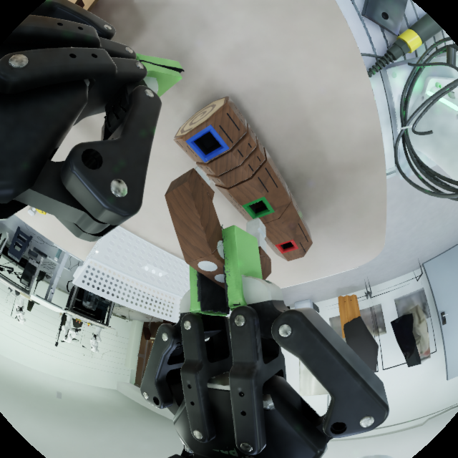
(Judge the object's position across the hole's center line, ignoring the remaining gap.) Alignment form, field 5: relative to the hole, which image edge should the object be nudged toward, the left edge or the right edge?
Right edge
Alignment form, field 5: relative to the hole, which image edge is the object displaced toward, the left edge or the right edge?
Left edge
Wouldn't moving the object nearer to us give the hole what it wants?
Yes
